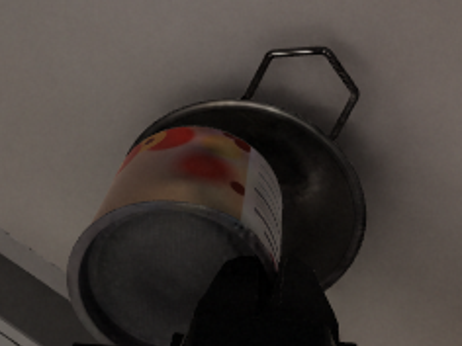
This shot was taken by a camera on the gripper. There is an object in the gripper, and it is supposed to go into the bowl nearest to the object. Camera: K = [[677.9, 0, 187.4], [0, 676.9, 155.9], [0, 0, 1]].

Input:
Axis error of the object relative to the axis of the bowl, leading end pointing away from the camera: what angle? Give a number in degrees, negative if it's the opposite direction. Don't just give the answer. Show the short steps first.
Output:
If it were straight, the object would be seen about 34° from end-on
It's seen about 32° from end-on
Its rear end leans 34 - 32 = 2° nearer to the camera, so its leading end points further from the camera
Answer: +2
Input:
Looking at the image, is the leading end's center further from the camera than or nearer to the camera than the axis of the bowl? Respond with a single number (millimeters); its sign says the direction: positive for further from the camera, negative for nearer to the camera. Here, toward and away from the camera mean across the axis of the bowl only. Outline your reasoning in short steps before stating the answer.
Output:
Leading end at (197, 201), bowl at (236, 215)
Gap along the axis ≈ 10.0 mm
Pushed straight in, it lands at (202, 188)
Its miss has a component of 16.0 px nearer to the camera
Scale that way ≈ 2.13 px/mm
Offset = 16.0 / 2.13 = 7.5 mm
Answer: -7.5
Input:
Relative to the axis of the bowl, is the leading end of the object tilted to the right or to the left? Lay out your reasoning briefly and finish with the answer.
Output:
Leading end at (197, 201)
50 mm back along its center line: (175, 283)
If it were straight, that would be at (166, 284)
The difference has a component of 8.4 px to the right
At about 3.18 px/mm, that's 8.4 / 3.18 = 2.6 mm
Its rear end leans asin(2.6 / 50) = 3° that way, so its leading end points to the left
Answer: Left
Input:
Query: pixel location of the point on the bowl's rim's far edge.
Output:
(208, 299)
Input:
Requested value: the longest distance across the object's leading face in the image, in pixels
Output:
169 px
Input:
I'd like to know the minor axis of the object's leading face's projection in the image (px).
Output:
143 px
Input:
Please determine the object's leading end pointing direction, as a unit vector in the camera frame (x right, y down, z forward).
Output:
[0.15, -0.46, 0.88]
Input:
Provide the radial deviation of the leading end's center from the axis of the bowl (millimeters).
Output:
17.6 mm
